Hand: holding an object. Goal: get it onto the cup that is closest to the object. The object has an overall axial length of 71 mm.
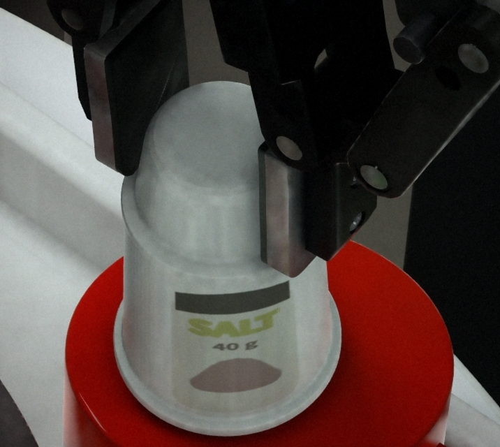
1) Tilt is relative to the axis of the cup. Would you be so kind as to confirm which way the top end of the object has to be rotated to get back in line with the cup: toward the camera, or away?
Away
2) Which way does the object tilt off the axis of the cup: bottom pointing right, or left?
Right
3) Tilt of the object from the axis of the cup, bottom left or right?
Right
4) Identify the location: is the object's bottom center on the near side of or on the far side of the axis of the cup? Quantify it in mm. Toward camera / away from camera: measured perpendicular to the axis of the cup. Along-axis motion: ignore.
Near side, 4.5 mm
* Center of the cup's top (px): [260, 348]
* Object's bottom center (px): [227, 339]
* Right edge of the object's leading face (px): [341, 343]
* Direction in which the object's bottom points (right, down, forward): [-0.02, 0.57, 0.82]
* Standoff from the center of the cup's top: 6.5 mm
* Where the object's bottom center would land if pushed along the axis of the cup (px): [226, 362]
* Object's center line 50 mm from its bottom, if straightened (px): [238, 154]
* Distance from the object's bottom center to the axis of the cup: 8.2 mm
